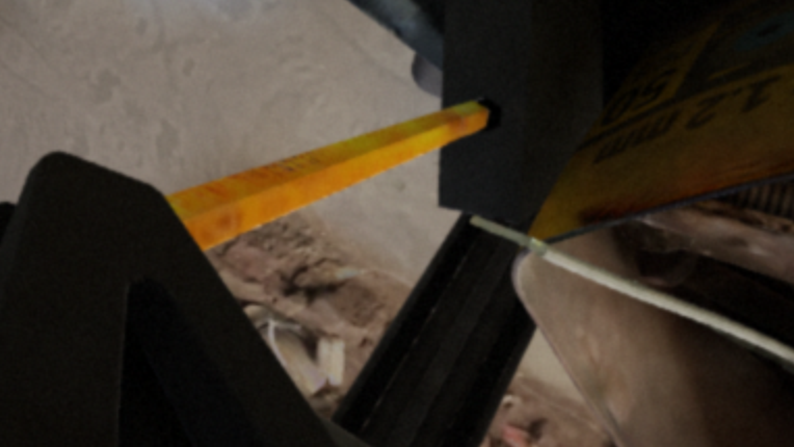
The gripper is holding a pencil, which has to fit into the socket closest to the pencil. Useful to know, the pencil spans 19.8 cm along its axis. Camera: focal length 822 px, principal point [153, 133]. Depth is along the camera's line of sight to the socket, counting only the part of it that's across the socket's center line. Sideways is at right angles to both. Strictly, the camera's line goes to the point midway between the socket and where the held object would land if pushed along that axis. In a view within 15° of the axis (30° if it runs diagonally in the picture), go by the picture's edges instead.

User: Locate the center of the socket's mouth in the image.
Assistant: [484, 114]
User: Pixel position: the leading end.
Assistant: [487, 111]
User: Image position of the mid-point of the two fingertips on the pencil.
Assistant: [70, 196]
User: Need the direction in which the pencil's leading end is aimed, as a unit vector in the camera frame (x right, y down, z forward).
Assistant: [0.56, -0.11, 0.82]
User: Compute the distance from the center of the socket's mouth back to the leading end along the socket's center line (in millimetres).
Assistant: 9.4 mm
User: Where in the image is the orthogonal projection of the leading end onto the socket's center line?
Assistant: [470, 121]
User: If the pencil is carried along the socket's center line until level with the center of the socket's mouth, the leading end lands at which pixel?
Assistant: [501, 104]
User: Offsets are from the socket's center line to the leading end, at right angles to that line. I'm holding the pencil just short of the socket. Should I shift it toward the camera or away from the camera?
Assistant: I should shift it away from the camera.
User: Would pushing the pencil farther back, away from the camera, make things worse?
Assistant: No
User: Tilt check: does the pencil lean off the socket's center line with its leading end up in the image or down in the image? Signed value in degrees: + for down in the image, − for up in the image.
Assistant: 1.2
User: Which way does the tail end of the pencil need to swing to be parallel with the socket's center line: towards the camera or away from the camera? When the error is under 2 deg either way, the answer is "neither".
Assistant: Away
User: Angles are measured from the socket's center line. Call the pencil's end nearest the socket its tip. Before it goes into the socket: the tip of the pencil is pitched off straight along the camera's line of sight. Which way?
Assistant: Away from the lens
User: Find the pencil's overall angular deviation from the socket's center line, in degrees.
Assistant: 12.2 deg
